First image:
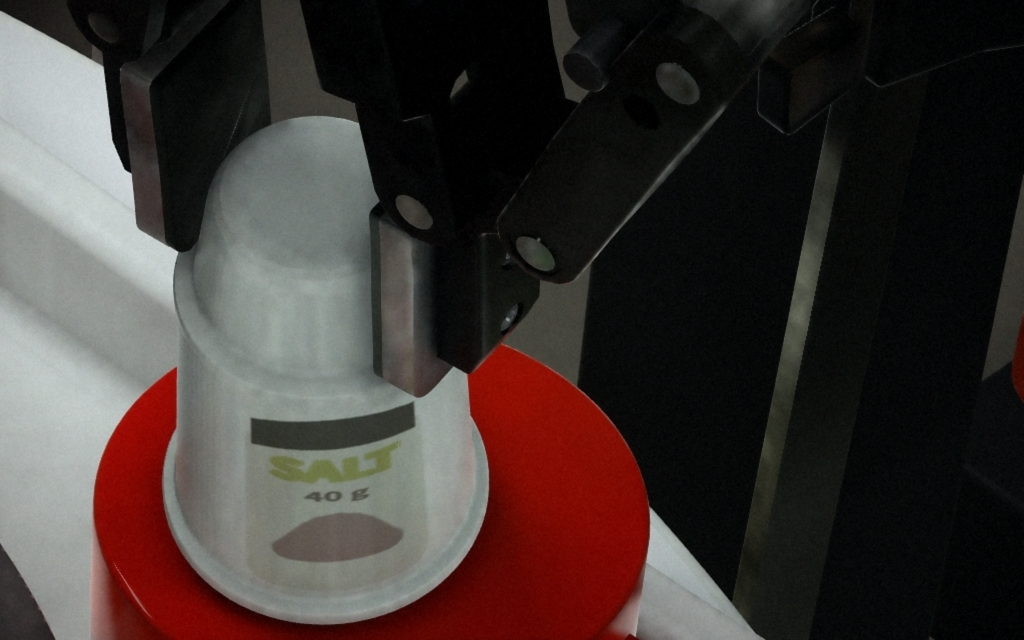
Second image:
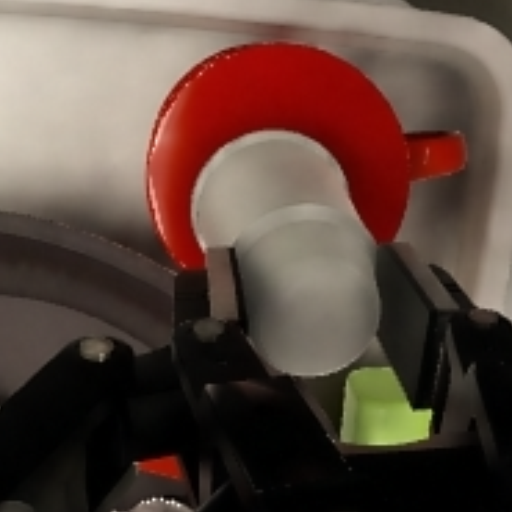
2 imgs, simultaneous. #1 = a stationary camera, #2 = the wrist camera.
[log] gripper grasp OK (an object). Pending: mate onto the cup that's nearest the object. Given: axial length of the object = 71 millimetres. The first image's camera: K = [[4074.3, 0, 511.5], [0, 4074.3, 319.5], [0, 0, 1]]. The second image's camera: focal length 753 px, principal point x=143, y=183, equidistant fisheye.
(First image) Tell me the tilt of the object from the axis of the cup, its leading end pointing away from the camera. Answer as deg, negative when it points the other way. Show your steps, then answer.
If it were straight, the object would be seen about 46° from end-on
It's seen about 33° from end-on
Its rear end leans 46 - 33 = 13° nearer to the camera, so its leading end points further from the camera
So: +13
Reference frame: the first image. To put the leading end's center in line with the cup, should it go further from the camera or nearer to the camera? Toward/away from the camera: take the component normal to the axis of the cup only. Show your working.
Leading end at x=326, y=486, cup at x=373, y=499
Gap along the axis ≈ 6.5 mm
Pushed straight on, it lands at x=324, y=518
Its miss has a component of 22.0 px nearer to the camera
Scale that way ≈ 4.88 px/mm
Offset = 22.0 / 4.88 = 4.5 mm
So: further
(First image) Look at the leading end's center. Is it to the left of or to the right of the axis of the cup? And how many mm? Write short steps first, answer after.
Leading end at x=326, y=486, cup at x=373, y=499
Gap along the axis ≈ 6.5 mm
Pushed straight on, it lands at x=324, y=518
Its miss has a component of 47.8 px to the left
Scale that way ≈ 6.93 px/mm
Offset = 47.8 / 6.93 = 6.9 mm
So: 6.9 mm left
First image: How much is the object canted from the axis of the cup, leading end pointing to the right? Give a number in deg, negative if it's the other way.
+3
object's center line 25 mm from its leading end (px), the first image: x=322, y=388
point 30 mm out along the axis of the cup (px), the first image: x=384, y=347
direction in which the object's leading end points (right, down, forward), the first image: [-0.02, 0.57, 0.82]
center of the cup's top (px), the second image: x=279, y=178
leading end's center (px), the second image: x=270, y=207
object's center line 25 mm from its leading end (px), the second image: x=284, y=240
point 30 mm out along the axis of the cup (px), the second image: x=288, y=190
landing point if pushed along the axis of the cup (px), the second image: x=269, y=204
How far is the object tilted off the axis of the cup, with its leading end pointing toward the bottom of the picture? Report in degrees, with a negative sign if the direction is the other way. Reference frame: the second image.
-12
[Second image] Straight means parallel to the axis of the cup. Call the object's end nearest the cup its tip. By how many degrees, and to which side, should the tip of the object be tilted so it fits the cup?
5° to the right
